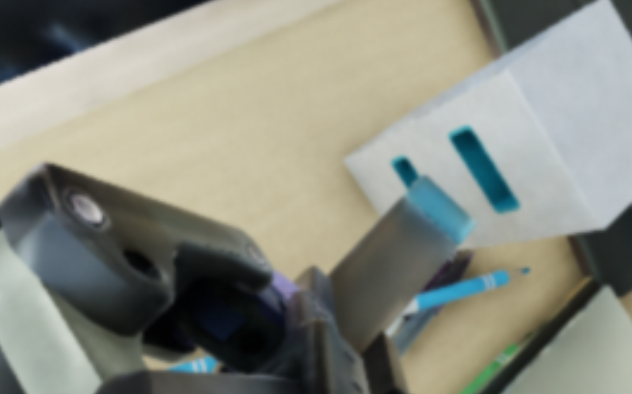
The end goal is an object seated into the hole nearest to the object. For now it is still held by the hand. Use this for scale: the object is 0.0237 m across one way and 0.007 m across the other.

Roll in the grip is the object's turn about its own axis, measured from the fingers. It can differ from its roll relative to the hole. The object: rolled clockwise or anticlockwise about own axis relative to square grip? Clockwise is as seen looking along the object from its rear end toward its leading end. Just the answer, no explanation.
Anticlockwise
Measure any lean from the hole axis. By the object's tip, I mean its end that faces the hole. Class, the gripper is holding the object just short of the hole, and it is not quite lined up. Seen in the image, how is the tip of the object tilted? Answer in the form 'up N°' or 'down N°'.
up 8.0°
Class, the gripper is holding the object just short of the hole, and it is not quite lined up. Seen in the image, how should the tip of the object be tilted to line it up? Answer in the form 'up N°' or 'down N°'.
down 8.0°
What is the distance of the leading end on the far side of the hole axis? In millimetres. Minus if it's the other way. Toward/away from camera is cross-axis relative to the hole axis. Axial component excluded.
1
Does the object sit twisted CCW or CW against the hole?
It sits twisted 13.2° CCW.
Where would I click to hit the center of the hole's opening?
[483, 170]
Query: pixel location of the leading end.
[448, 200]
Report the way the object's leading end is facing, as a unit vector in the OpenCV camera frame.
[0.64, -0.68, 0.37]
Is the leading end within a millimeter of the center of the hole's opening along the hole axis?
No
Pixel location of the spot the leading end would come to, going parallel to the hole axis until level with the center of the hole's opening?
[483, 172]
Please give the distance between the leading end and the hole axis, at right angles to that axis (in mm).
1 mm
